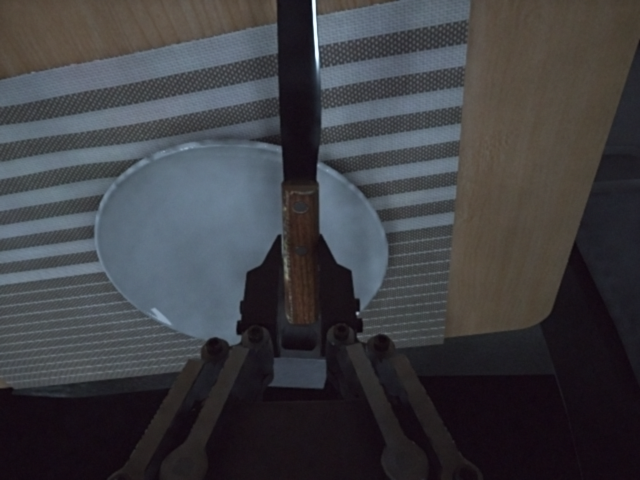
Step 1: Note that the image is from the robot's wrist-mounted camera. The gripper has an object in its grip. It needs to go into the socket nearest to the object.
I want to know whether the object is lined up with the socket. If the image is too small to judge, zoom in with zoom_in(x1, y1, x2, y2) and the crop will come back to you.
zoom_in(230, 210, 390, 370)
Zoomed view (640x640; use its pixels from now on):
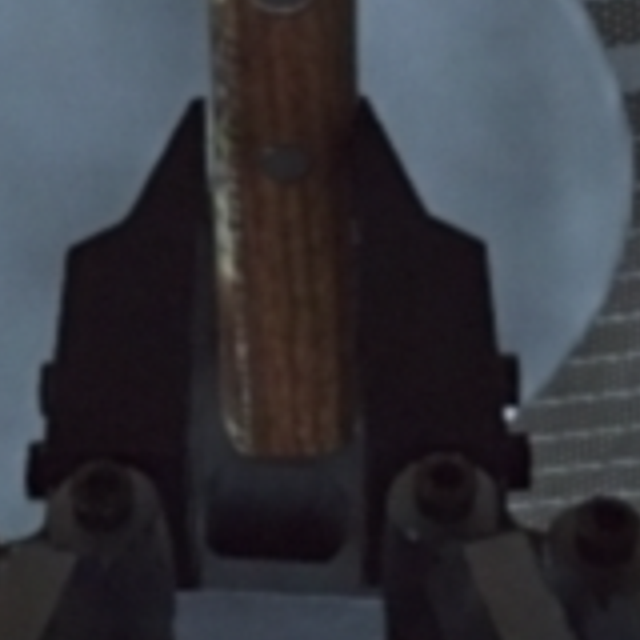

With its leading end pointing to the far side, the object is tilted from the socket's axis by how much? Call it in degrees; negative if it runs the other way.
5.0

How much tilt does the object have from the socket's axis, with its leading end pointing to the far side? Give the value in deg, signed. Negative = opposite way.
5.0

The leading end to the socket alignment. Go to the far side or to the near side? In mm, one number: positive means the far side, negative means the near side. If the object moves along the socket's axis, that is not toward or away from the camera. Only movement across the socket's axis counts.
3.3

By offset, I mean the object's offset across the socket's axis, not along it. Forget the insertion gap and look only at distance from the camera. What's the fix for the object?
Move it away from the camera.

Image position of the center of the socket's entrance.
(273, 513)

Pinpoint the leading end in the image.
(291, 425)

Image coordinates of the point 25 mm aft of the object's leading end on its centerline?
(289, 322)

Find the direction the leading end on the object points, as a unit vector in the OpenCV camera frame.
[-0.02, 0.68, 0.73]

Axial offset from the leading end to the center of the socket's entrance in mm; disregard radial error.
27.2 mm

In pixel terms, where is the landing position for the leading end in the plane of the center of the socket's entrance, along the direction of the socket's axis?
(272, 531)

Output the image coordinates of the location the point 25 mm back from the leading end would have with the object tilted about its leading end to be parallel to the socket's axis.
(311, 312)

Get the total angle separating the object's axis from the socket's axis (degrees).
7.9°
